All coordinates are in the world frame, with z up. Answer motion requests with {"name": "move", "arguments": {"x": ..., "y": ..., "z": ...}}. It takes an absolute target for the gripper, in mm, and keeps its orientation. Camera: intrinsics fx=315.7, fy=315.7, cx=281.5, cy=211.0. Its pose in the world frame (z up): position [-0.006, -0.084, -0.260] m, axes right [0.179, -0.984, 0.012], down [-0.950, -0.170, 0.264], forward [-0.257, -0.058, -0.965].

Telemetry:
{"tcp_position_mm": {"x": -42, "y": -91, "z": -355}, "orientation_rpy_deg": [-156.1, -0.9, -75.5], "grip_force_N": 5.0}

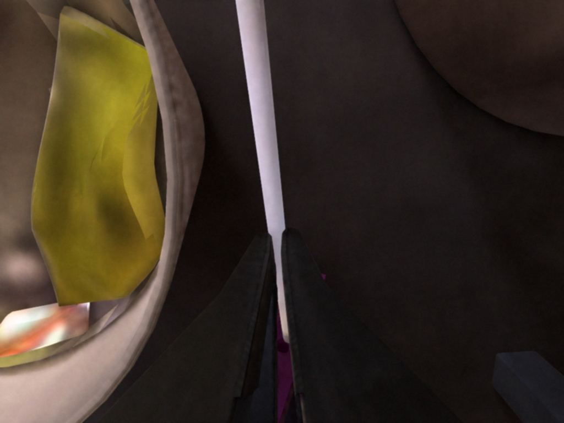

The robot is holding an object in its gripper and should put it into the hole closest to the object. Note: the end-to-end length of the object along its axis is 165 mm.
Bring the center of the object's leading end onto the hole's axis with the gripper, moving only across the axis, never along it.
{"name": "move", "arguments": {"x": -44, "y": -88, "z": -353}}
